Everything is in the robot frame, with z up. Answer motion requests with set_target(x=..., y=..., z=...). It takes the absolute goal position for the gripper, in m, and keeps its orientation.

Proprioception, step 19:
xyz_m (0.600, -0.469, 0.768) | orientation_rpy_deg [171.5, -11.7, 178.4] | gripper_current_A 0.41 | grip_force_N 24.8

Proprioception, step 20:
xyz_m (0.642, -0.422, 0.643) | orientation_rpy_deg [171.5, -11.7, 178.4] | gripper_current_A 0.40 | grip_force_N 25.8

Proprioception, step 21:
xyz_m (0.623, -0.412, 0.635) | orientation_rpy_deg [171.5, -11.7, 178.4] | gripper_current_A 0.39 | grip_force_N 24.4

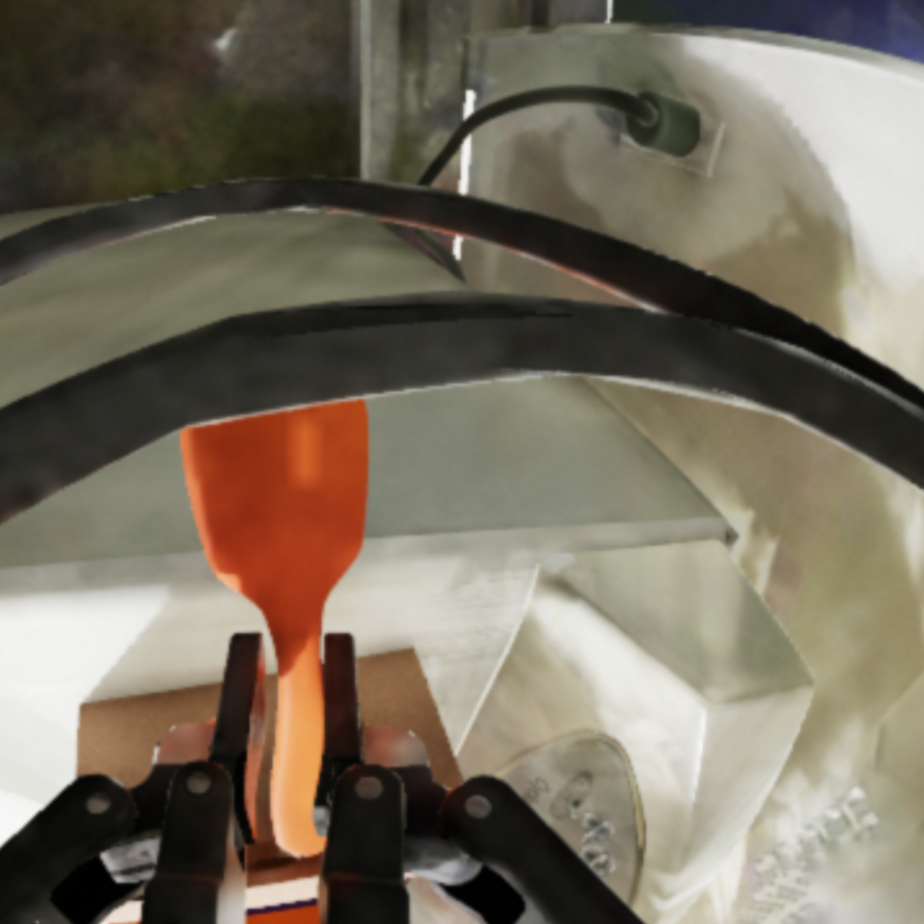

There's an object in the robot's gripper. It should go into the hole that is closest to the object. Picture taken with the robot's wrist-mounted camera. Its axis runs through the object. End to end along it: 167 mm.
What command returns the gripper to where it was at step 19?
set_target(x=0.600, y=-0.469, z=0.768)
